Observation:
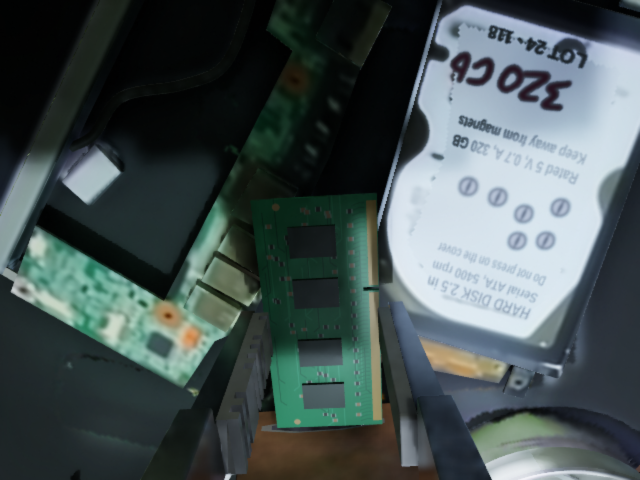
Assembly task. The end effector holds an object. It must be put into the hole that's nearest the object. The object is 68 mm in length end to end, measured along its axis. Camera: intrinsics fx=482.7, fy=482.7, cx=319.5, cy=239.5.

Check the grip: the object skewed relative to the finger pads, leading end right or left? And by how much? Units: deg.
left, 1°

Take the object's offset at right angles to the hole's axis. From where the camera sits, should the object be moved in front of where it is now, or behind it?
behind

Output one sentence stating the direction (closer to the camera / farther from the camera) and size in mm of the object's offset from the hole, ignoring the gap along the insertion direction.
The object is 5.1 mm closer to the camera.

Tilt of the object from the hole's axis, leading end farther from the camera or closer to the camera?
closer

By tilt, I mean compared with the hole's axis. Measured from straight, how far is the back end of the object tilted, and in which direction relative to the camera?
12°, away from the camera

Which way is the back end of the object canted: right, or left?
It's canted right.

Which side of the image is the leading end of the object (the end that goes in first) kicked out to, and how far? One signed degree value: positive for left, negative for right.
4°

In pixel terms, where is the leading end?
(329, 424)

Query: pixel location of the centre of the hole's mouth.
(322, 424)

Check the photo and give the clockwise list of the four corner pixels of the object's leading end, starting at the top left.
(277, 425), (382, 421), (382, 424), (277, 427)

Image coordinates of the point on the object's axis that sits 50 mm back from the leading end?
(318, 264)

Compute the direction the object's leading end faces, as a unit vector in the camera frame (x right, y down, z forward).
[0.06, 0.93, 0.35]

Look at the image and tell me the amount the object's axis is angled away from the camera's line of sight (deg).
49°

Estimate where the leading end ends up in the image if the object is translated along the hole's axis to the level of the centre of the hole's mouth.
(331, 438)

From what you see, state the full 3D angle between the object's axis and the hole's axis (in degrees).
12°
